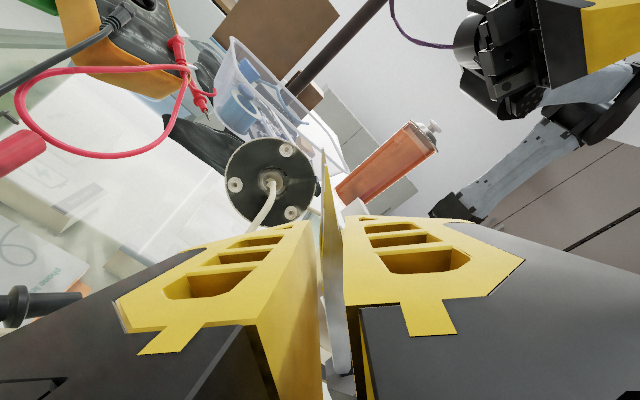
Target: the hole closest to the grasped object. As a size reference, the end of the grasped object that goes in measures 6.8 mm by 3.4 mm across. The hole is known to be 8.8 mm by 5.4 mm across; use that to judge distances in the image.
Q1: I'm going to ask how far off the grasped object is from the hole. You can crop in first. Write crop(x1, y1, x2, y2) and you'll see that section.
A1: crop(280, 290, 390, 400)
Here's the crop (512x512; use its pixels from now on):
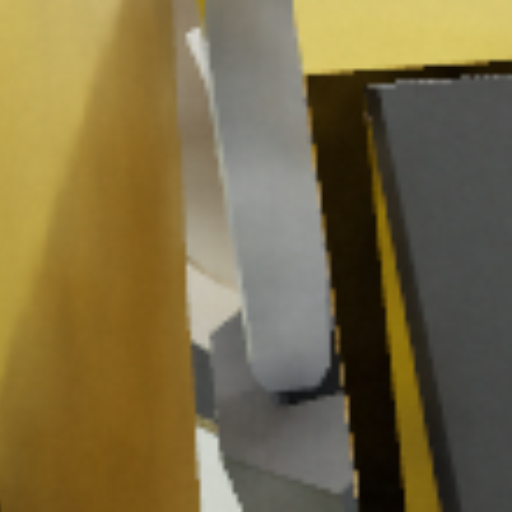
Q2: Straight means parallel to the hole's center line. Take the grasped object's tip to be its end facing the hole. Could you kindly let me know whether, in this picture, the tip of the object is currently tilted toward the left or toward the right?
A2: The tip is tilted toward the left.
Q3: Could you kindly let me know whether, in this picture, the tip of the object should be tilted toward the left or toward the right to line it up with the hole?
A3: The tip should be tilted toward the right.
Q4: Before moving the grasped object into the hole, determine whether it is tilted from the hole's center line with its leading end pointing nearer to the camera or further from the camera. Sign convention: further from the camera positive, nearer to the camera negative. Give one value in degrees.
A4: 7
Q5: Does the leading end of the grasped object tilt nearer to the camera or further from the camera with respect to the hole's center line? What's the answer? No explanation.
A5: further
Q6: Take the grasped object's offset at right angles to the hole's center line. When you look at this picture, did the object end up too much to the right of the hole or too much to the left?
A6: left
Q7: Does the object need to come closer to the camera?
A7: No.
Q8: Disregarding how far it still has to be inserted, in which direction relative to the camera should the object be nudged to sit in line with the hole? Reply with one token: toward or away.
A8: away
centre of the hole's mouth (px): (318, 365)
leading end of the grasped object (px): (290, 371)
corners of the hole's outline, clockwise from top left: (263, 347), (363, 322), (376, 384), (270, 410)
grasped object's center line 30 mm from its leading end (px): (267, 124)
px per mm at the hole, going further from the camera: 11.5
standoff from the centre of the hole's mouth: 2.0 mm
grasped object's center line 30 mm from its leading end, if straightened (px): (191, 105)
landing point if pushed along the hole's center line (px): (296, 388)
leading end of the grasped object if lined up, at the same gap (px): (312, 349)
